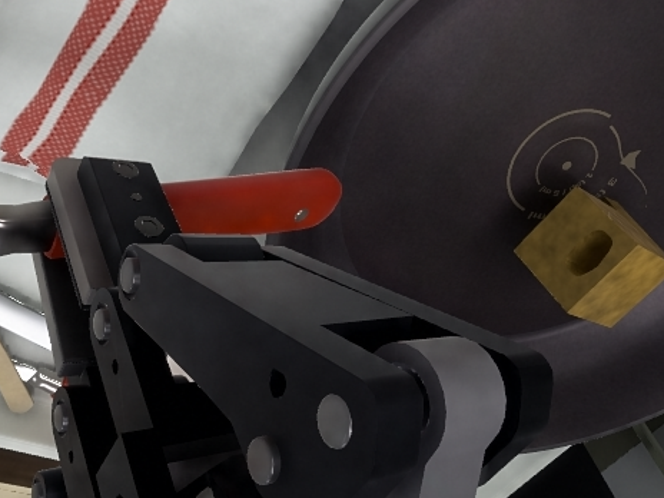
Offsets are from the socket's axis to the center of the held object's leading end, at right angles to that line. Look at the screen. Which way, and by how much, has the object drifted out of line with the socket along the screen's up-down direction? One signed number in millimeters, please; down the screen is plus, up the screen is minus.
+17.7 mm
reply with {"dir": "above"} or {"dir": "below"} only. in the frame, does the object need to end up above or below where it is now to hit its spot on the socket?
{"dir": "above"}
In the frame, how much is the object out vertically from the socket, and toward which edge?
17.7 mm, toward the bottom edge
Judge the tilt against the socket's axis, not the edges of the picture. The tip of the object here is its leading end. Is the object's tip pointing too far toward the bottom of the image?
No
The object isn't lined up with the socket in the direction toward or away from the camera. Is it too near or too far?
Too far
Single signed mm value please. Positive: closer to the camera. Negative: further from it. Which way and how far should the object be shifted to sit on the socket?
1.3
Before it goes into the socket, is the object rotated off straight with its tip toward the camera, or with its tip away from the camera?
It's rotated with its tip away from the camera.
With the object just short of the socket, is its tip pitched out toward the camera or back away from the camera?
Back away from the camera
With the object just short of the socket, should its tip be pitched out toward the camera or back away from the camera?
Out toward the camera
